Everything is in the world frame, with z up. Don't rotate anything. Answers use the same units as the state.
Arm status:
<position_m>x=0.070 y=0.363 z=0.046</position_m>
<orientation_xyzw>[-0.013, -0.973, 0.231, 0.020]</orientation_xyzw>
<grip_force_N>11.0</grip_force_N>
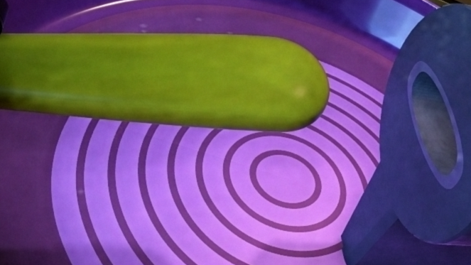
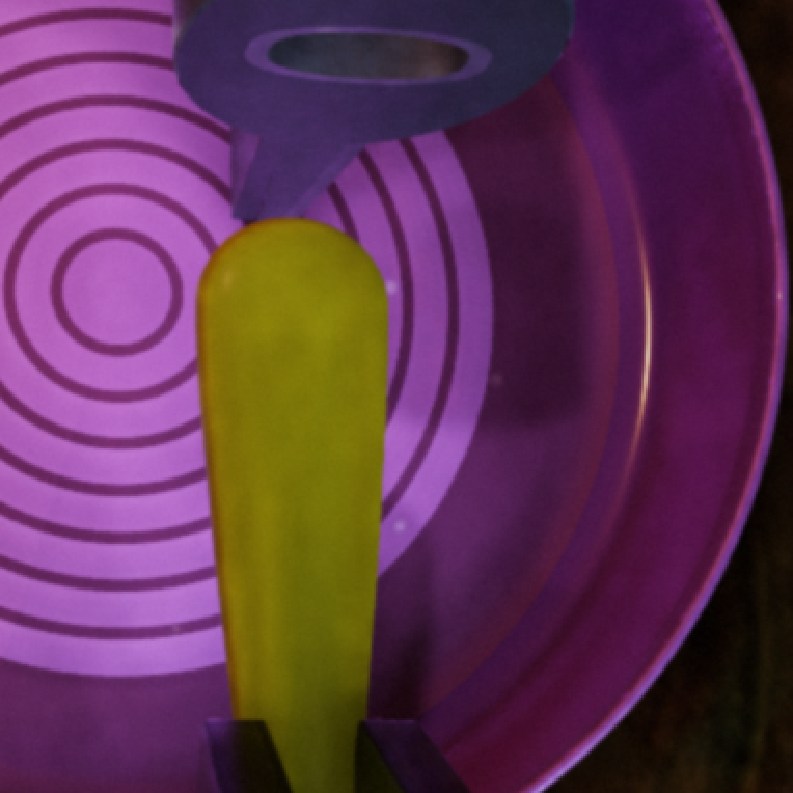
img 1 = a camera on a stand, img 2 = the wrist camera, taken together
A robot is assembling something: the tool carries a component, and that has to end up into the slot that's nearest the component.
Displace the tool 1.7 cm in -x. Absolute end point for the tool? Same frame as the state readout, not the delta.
x=0.053 y=0.363 z=0.046
